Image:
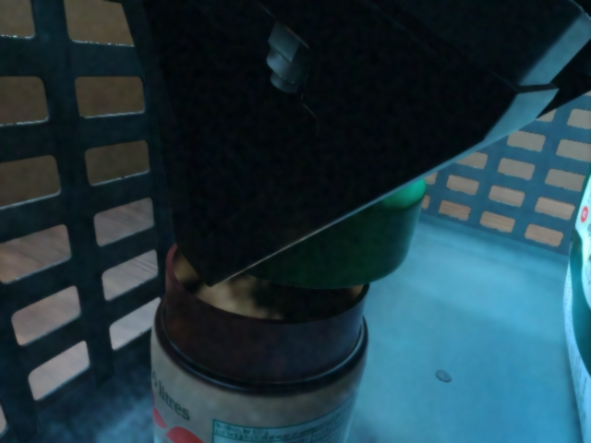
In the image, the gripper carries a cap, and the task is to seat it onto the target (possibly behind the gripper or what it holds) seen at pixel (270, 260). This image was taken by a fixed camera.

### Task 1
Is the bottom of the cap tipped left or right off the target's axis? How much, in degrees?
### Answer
1° left

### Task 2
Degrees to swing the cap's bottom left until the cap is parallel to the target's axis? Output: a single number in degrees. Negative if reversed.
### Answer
-1

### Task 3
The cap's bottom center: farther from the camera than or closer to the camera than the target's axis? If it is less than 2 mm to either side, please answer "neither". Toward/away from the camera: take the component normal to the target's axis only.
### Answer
farther

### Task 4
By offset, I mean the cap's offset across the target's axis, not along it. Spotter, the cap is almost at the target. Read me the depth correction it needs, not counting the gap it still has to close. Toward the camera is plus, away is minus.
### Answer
+10 mm

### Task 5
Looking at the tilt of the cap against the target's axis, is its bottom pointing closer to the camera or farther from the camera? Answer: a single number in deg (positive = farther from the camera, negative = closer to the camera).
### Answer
6

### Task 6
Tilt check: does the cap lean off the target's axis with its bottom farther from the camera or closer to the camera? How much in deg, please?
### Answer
6° farther
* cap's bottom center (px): [299, 219]
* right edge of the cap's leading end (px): [407, 234]
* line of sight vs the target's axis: 61°
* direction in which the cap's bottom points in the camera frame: [-0.14, 0.86, 0.48]
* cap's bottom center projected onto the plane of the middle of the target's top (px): [295, 247]
